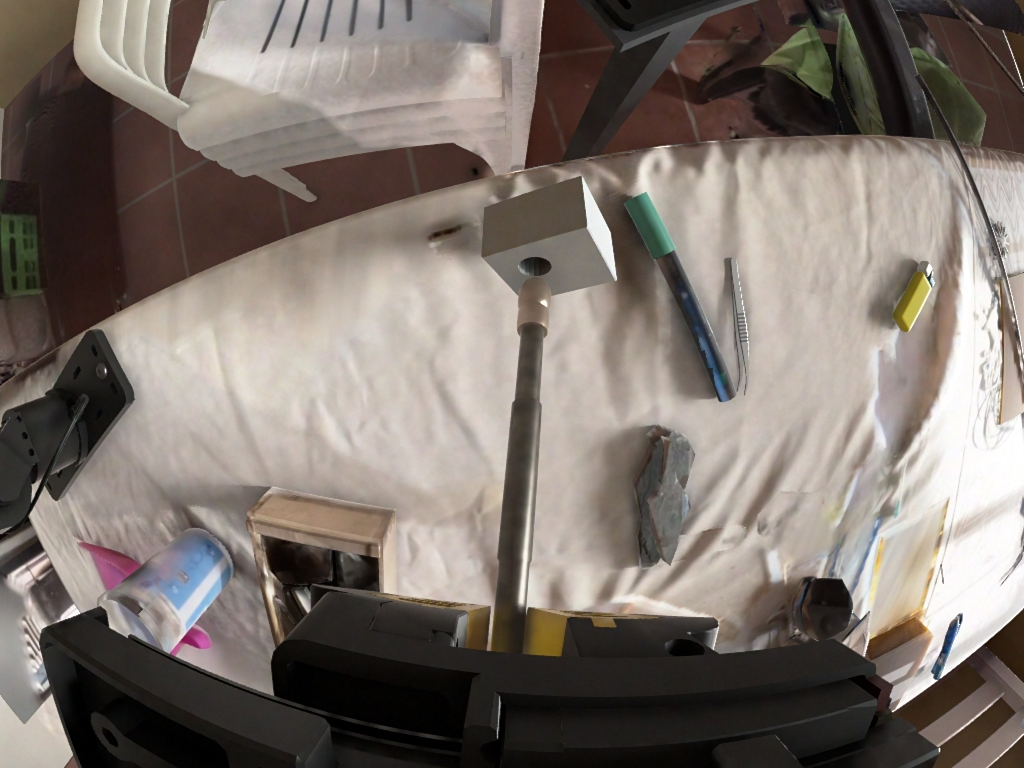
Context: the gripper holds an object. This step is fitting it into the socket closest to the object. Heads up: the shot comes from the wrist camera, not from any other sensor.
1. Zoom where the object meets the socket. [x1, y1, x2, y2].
[420, 230, 620, 430]
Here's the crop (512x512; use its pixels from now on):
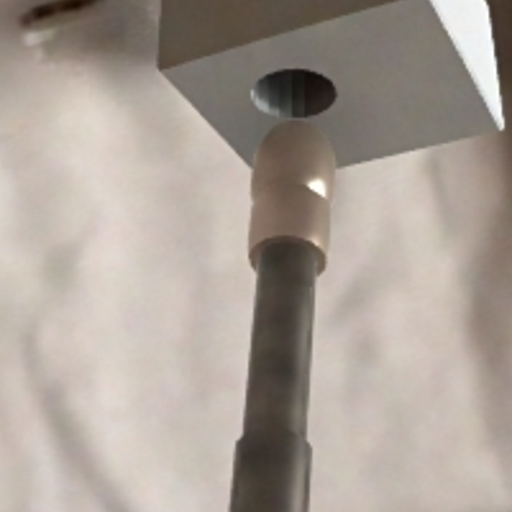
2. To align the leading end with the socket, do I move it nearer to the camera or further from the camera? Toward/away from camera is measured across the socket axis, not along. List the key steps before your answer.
Leading end at (296,137), socket at (294,94)
Gap along the axis ≈ 6.6 mm
Pushed straight in, it lands at (295,104)
Its miss has a component of 10.5 px further from the camera
Scale that way ≈ 3.54 px/mm
Offset = 10.5 / 3.54 = 3.0 mm
Answer: Nearer
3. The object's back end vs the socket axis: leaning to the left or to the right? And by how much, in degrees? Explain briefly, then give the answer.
Leading end at (296,137)
50 mm back along its center line: (277,400)
If it were straight, that would be at (300,430)
The difference has a component of 22.3 px to the left
At about 7.15 px/mm, that's 22.3 / 7.15 = 3.1 mm
Its back end leans asin(3.1 / 50) = 4° that way, so its leading end points to the right
Answer: 4° left
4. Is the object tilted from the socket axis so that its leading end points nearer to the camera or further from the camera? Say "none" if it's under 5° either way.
Further
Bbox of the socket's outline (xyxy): [251, 68, 336, 118]
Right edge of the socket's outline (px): (337,93)
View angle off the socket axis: 54°
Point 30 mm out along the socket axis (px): (296,256)
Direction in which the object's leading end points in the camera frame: [0.08, -0.84, 0.53]
